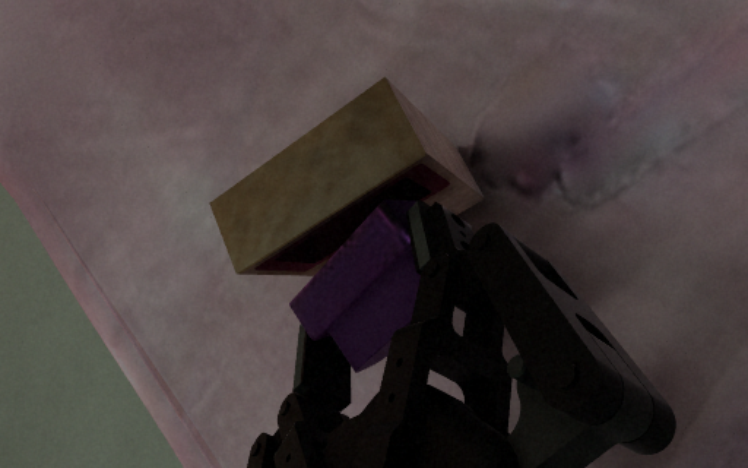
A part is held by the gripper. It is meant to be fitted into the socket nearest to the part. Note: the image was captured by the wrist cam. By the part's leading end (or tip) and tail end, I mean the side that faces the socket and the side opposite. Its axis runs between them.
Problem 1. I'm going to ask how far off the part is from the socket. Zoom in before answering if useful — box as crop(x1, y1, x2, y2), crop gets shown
crop(170, 90, 480, 400)
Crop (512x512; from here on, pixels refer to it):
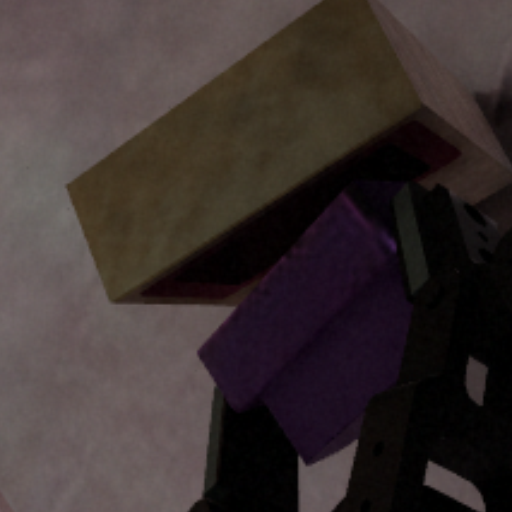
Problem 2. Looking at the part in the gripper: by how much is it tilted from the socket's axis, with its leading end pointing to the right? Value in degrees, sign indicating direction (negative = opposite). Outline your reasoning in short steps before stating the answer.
Leading end at x=305, y=268
30 mm back along its center line: x=376, y=365
If it were straight, that would be at x=356, y=379
The difference has a component of 23.7 px to the right
At about 4.21 px/mm, that's 23.7 / 4.21 = 5.6 mm
Its tail end leans asin(5.6 / 30) = 11° that way, so its leading end points to the left
Final answer: -11
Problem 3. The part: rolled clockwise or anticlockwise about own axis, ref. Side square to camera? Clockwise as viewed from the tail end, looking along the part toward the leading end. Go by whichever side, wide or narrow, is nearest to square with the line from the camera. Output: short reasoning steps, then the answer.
Across its leading end, its midline runs from x=234, y=345 to x=387, y=180
Square to the camera, that would run from x=202, y=344 to x=407, y=193
So it's rolled about 30° anticlockwise
Final answer: Anticlockwise
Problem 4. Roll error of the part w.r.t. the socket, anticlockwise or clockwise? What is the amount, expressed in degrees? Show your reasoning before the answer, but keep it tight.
Across its leading end, its midline runs from x=234, y=345 to x=387, y=180
Matched to the socket, that would run from x=220, y=347 to x=398, y=182
So it's rolled about 11° anticlockwise
Final answer: Anticlockwise, 11°
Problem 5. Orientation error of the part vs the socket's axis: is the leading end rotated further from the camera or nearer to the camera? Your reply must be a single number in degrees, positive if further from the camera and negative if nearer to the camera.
5
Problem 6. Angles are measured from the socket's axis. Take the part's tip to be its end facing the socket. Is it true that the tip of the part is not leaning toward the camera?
Yes
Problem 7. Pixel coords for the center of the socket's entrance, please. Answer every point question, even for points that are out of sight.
x=305, y=222
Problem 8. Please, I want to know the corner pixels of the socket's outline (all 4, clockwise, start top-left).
x=170, y=280, x=389, y=142, x=433, y=167, x=239, y=285
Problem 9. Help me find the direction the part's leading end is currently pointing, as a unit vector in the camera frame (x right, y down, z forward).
[-0.57, -0.75, 0.34]
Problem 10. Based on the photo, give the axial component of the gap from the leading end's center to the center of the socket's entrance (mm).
10.7 mm
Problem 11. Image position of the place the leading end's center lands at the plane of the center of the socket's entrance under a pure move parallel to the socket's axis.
x=288, y=231
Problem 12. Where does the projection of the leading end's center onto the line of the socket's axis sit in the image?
x=322, y=260
